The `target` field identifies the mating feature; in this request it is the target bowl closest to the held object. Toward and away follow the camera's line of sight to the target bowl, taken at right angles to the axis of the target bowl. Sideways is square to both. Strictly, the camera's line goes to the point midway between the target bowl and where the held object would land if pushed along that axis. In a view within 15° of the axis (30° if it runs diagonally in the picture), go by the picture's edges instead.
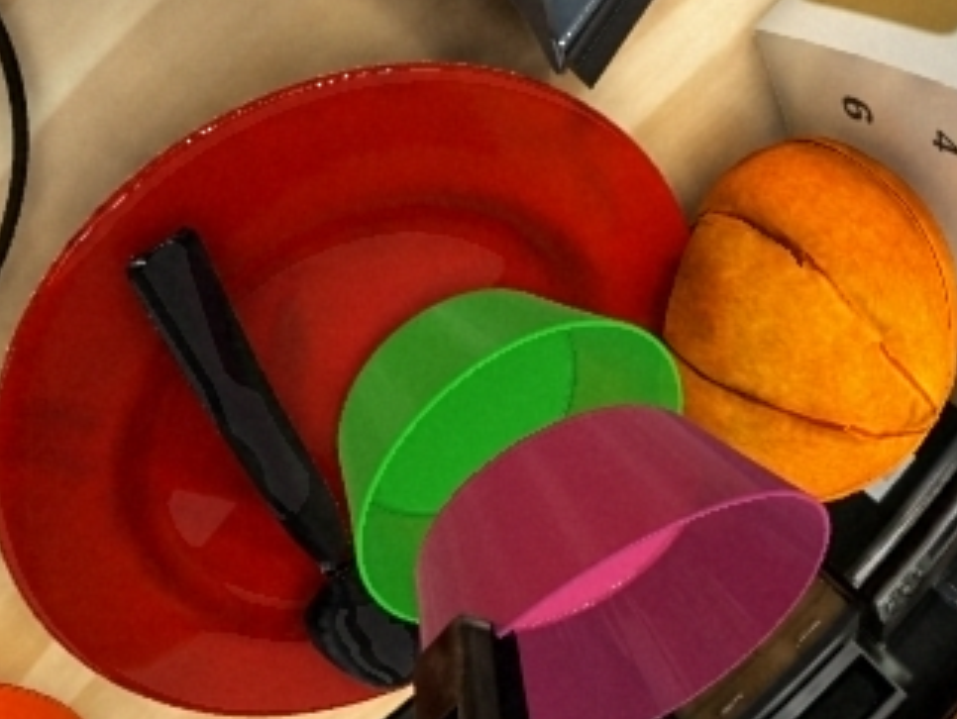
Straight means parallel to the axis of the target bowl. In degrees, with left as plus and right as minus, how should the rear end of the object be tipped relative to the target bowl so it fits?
-9°
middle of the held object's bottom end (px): [567, 528]
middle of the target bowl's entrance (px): [537, 493]
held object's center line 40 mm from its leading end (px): [632, 634]
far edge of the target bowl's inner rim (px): [593, 556]
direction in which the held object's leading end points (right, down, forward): [-0.32, -0.58, 0.75]
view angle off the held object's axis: 57°
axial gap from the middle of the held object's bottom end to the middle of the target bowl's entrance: 16 mm
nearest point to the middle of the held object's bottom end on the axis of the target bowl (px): [566, 525]
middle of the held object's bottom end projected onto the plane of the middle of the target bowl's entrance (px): [538, 496]
